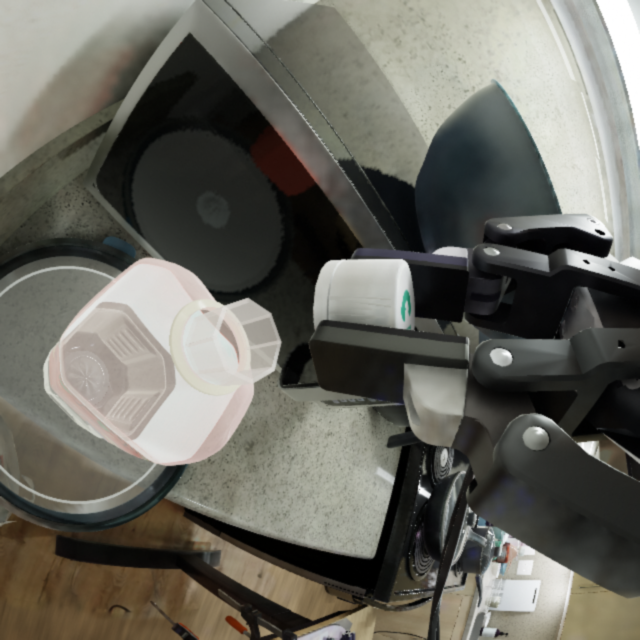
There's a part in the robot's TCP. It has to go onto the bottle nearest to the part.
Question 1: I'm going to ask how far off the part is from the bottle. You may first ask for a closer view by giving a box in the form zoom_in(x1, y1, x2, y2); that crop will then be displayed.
zoom_in(130, 220, 410, 500)
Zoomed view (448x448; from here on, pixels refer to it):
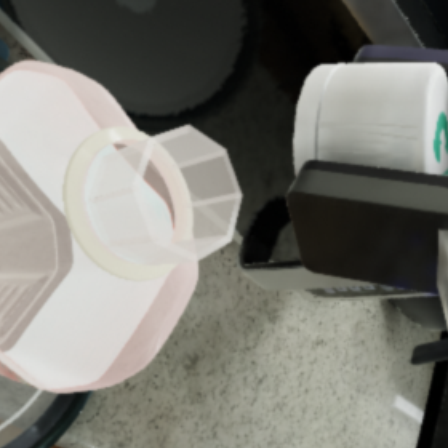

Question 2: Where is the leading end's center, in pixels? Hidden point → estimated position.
[325, 149]

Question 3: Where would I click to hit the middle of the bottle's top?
[191, 192]

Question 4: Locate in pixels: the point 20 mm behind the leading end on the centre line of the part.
[428, 149]

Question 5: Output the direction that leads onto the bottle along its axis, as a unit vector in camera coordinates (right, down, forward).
[-0.76, 0.18, 0.62]

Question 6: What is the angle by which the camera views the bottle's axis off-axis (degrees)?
39°

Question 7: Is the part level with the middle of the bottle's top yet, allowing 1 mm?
No

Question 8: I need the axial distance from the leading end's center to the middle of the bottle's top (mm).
16 mm

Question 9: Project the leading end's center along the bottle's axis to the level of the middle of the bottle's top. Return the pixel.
[264, 164]

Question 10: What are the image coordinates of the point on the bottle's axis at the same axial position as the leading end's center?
[254, 177]

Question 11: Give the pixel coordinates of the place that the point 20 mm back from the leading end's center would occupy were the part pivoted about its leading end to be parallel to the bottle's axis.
[418, 126]

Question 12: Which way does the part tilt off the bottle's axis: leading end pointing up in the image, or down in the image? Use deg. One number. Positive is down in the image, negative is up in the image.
-13

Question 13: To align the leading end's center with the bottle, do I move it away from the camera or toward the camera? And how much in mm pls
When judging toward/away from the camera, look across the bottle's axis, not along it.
Toward, 21 mm

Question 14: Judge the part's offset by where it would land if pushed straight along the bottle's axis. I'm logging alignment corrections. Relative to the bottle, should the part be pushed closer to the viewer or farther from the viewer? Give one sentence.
It should be pushed closer to the viewer.

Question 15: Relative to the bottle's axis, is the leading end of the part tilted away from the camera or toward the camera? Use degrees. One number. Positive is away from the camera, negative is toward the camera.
-11
